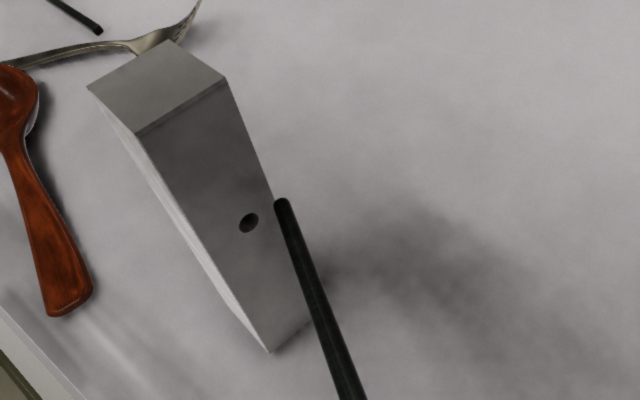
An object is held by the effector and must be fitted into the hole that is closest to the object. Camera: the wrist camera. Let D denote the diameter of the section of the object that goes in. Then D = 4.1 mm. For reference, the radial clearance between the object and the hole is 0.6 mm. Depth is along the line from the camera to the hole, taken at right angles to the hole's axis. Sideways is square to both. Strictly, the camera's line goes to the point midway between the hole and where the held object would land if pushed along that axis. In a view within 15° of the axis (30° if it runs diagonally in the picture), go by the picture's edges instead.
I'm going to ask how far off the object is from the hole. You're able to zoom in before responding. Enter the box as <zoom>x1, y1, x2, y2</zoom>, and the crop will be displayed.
<zoom>190, 140, 370, 320</zoom>
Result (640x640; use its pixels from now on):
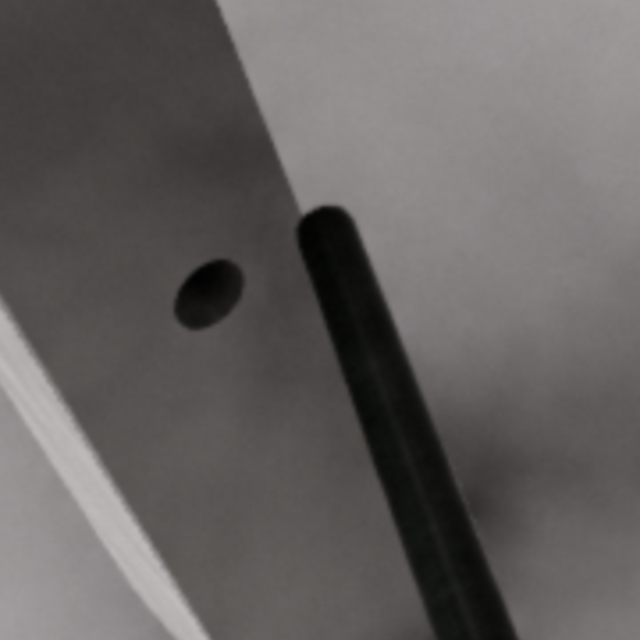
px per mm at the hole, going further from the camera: 10.2

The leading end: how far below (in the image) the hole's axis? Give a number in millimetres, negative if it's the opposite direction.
-8
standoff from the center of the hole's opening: 4 mm
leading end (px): (321, 219)

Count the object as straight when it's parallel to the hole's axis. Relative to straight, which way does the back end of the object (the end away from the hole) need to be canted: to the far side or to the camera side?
Far side

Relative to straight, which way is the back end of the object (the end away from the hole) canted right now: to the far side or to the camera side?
Camera side
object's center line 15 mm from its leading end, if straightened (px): (469, 343)
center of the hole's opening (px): (209, 294)
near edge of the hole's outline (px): (188, 277)
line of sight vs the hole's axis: 48°

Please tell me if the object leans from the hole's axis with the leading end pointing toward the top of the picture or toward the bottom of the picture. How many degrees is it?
21° up

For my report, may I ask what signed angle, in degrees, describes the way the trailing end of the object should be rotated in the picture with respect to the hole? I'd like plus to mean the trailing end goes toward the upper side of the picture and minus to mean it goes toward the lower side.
+21°
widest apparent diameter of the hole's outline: 82 px
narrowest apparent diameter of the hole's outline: 54 px
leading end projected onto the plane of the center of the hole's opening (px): (285, 188)
